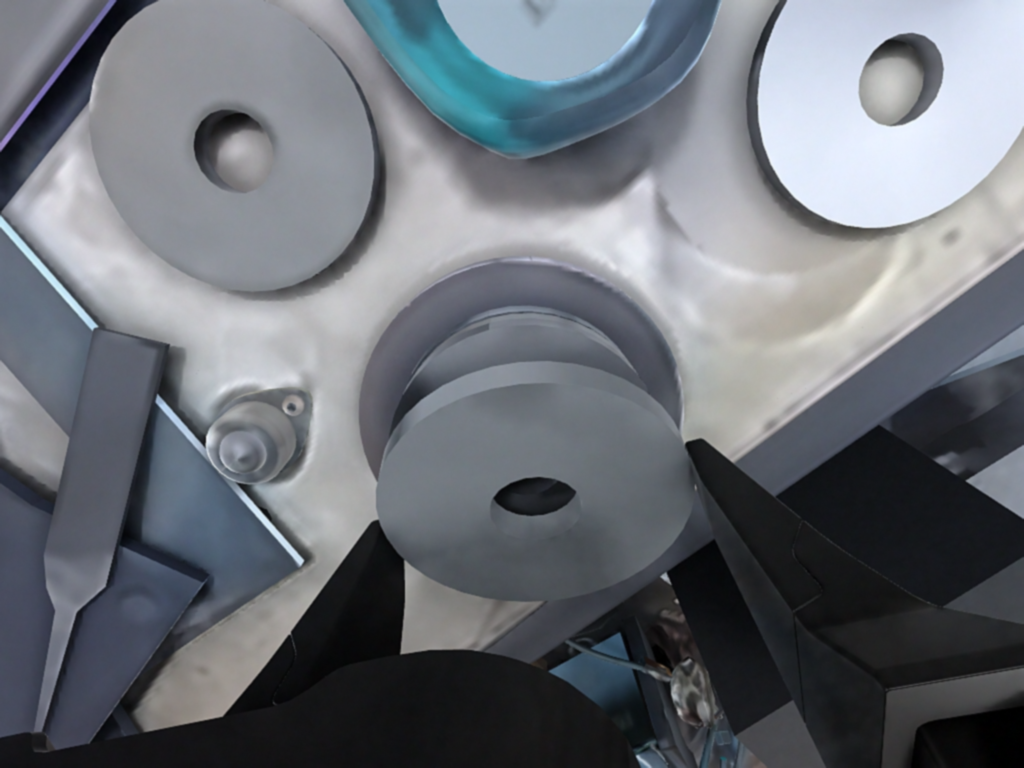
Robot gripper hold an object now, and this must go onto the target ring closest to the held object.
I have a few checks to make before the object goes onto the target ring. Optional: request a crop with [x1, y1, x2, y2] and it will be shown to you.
[240, 160, 810, 730]
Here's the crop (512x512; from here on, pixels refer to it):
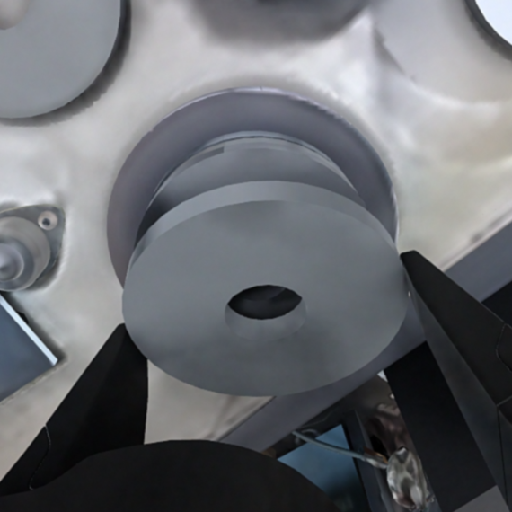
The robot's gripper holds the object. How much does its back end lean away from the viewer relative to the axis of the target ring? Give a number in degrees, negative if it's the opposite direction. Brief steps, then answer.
If it were straight, the object would be seen about 29° from end-on
It's seen about 47° from end-on
Its back end leans 47 - 29 = 18° away from the viewer, so its leading end points toward the viewer
So: 18
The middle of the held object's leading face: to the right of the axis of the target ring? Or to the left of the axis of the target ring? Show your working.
Leading end at [264, 292], target ring at [257, 268]
Gap along the axis ≈ 15.1 mm
Pushed straight on, it lands at [261, 268]
Its miss has a component of 4.2 px to the right
Scale that way ≈ 3.33 px/mm
Offset = 4.2 / 3.33 = 1.3 mm
So: Right
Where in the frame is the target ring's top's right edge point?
[381, 257]
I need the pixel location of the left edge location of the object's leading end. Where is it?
[129, 303]
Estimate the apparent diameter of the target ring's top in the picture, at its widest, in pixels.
248
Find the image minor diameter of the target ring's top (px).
223
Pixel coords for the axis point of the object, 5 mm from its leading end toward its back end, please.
[265, 306]
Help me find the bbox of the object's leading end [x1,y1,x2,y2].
[126, 181, 399, 374]
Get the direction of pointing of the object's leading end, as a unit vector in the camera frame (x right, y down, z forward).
[-0.03, -0.60, 0.80]
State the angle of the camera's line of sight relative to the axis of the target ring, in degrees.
27
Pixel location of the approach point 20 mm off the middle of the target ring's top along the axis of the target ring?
[260, 302]
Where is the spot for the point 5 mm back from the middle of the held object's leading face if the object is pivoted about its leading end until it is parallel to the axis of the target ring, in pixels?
[265, 302]
